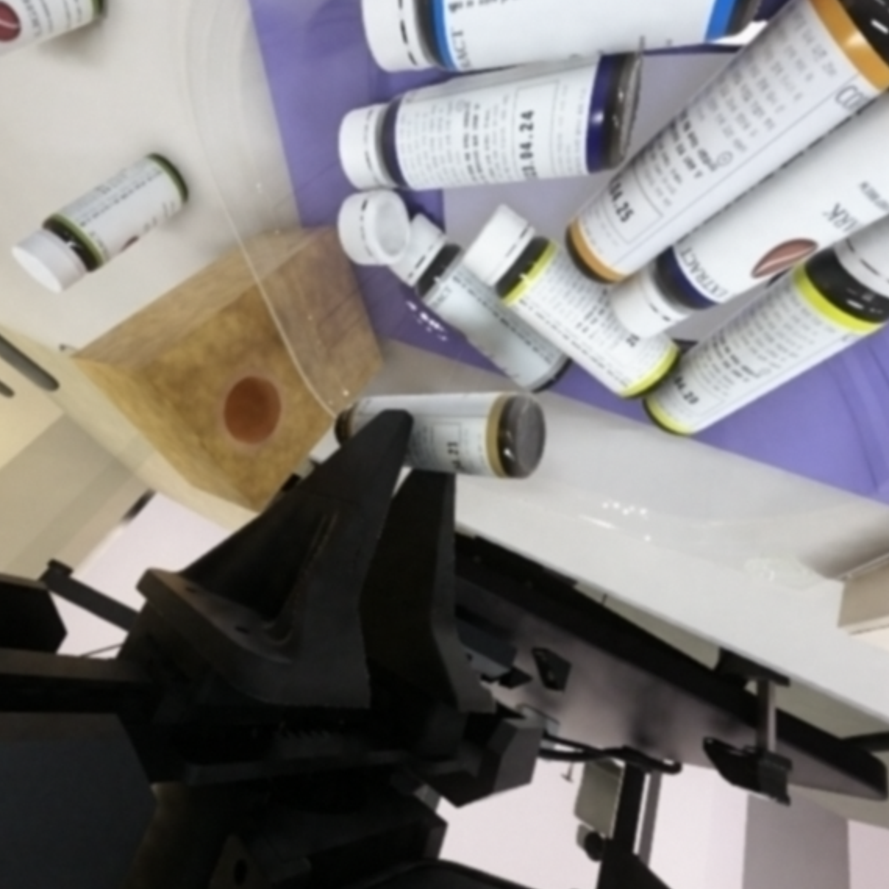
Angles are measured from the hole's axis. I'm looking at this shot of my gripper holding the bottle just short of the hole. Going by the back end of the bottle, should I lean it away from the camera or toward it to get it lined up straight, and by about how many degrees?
Away from the camera, 11°
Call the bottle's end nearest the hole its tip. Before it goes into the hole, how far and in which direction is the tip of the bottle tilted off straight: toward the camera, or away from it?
11° away from the camera
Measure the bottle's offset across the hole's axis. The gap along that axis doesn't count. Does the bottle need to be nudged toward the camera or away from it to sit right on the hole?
Toward it
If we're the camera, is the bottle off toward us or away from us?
away from us
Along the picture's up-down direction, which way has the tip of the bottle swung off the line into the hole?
Downward
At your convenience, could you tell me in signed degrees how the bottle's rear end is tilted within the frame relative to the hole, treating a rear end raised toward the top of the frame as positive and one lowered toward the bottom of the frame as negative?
+7°
